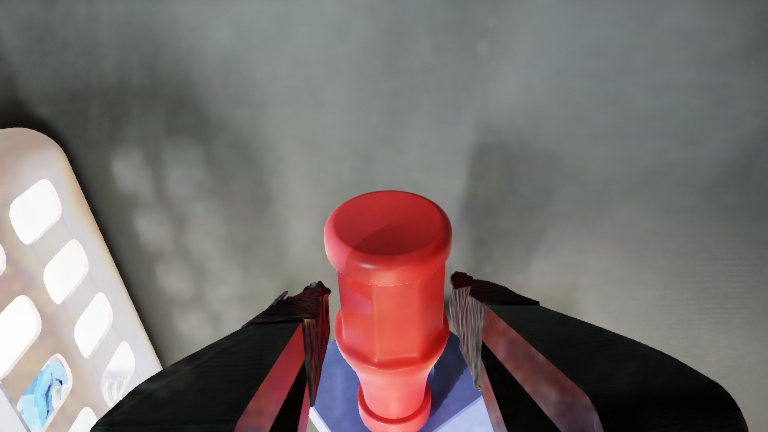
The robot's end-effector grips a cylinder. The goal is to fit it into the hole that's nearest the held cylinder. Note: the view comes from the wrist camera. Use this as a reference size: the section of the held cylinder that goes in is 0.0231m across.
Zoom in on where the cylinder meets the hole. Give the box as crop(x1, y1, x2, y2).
crop(210, 82, 560, 432)
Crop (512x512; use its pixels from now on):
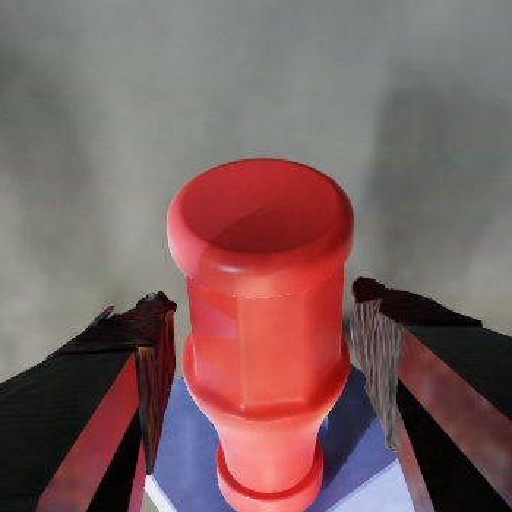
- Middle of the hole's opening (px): (272,432)
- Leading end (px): (270,476)
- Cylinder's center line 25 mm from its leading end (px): (267,402)
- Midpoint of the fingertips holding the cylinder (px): (263,303)
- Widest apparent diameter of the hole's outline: 115 px
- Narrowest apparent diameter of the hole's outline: 78 px
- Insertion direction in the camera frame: [0.29, 0.86, 0.42]
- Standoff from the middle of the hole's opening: 4.6 mm
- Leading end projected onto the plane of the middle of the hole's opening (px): (276,491)
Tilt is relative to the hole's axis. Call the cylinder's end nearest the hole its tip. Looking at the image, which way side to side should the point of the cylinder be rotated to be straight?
Right
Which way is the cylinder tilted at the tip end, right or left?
Left
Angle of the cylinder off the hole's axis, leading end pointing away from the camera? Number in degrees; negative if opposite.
+13
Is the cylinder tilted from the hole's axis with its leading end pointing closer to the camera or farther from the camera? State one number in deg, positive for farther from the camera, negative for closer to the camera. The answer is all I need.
+13
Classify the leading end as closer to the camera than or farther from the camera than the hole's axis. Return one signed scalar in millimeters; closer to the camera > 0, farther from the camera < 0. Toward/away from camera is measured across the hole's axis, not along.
+18.3
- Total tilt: 18°
